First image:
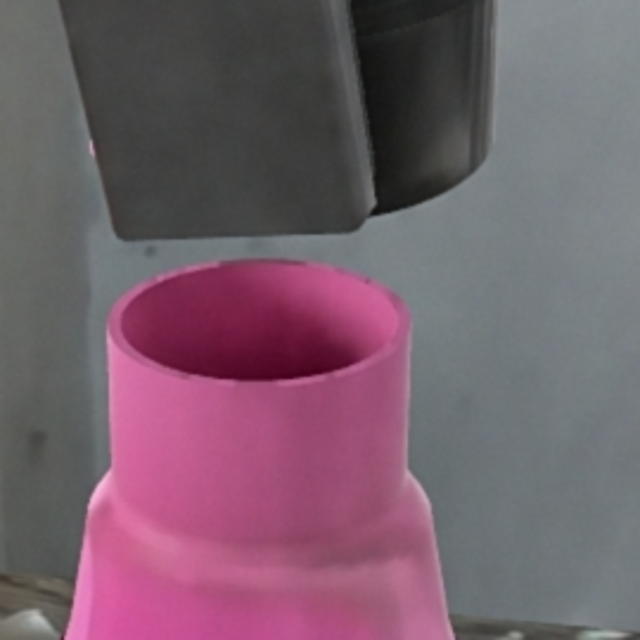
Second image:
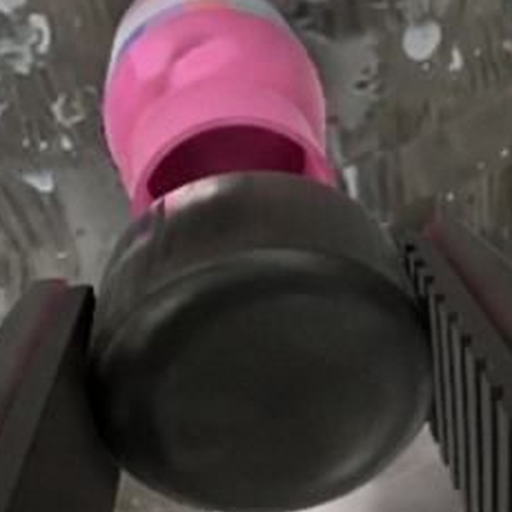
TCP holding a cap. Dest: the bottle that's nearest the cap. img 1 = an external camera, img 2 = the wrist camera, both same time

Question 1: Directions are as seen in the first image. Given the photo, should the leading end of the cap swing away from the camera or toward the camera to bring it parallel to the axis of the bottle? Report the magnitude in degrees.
toward, 3.0°

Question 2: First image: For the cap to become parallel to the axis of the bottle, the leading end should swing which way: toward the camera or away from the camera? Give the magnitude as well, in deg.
toward, 3.0°

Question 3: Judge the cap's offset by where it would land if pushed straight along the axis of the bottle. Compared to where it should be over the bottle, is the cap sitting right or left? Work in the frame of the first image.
right

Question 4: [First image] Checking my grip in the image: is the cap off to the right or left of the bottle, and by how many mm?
Right, 2.8 mm

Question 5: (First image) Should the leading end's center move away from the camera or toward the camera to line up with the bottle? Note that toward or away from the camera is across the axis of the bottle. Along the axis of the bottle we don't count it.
away

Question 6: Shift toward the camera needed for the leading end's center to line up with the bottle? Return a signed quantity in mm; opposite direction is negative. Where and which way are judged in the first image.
-1.2
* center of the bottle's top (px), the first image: [257, 319]
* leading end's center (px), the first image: [289, 138]
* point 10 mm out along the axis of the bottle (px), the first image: [257, 221]
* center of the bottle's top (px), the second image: [236, 214]
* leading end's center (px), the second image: [253, 308]
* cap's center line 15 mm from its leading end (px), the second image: [263, 391]
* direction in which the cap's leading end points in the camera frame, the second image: [-0.07, -0.28, 0.96]
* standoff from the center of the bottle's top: 18.5 mm
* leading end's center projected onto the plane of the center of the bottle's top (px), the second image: [236, 234]
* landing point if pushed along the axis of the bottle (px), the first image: [288, 325]
